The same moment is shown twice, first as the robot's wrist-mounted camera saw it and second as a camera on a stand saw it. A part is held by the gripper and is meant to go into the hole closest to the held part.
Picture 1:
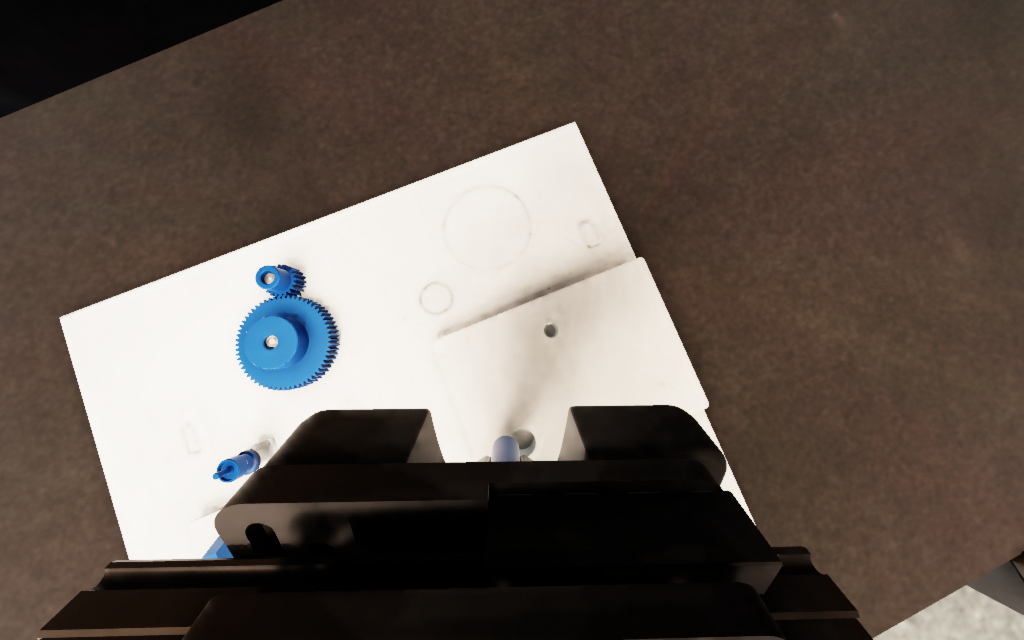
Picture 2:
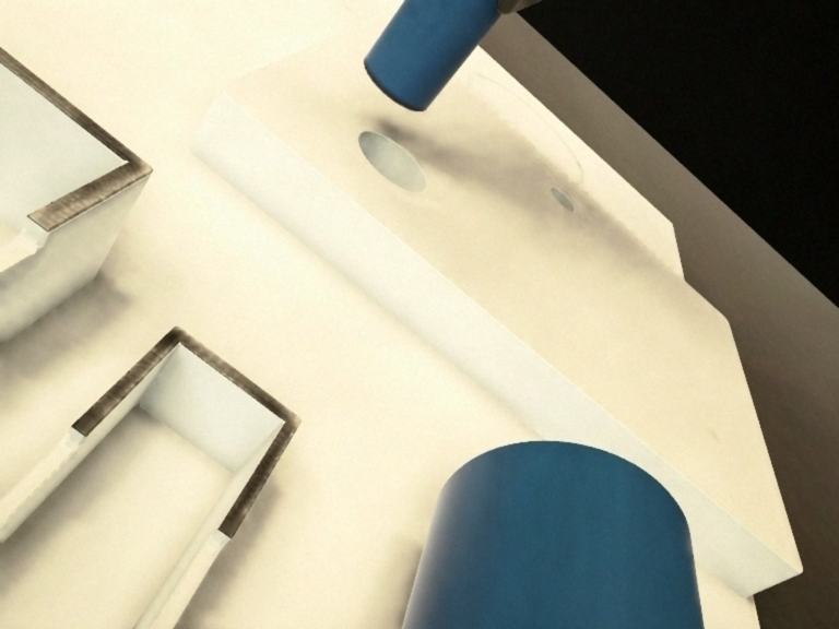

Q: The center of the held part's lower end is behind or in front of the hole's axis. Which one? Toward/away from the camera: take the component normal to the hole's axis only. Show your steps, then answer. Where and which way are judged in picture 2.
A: Picture 2: leading end at [394, 85], hole at [393, 160]
Picture 1: leading end at [505, 449], hole at [521, 443]
Let g be the gap along the axis, d the offset away from picture 2's camera, and s the offset to the right in picture 2
s ≈ -9.1 mm
In picture 2 it looks 11.7 mm out along the axis: 0.92 g + 0.4 d + 0.01 s = 11.7
In picture 1 it looks 2.1 mm out along the axis: 0.3 g - 0.91 d - 0.28 s = 2.1
Solving: g = 11.0 mm, d = 4.1 mm
Answer: Behind
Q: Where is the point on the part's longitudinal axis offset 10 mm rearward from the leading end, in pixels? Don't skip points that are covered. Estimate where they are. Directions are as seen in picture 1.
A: [505, 455]
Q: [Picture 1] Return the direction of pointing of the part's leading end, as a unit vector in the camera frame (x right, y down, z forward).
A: [-0.02, 0.07, 1.00]
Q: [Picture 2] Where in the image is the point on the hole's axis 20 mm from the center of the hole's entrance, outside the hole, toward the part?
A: [454, 86]
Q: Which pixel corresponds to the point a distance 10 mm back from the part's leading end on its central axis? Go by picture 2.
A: [424, 45]
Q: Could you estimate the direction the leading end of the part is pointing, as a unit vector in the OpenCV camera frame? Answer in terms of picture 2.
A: [-0.60, 0.59, 0.54]
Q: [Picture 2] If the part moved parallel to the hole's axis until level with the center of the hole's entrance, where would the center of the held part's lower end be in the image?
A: [364, 126]
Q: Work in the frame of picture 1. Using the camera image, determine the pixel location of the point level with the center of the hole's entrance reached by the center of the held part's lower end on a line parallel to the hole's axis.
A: [505, 443]
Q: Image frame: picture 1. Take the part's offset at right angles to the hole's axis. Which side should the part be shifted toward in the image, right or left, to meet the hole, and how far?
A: Right, 10.0 mm
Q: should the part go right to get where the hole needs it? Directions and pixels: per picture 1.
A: yes
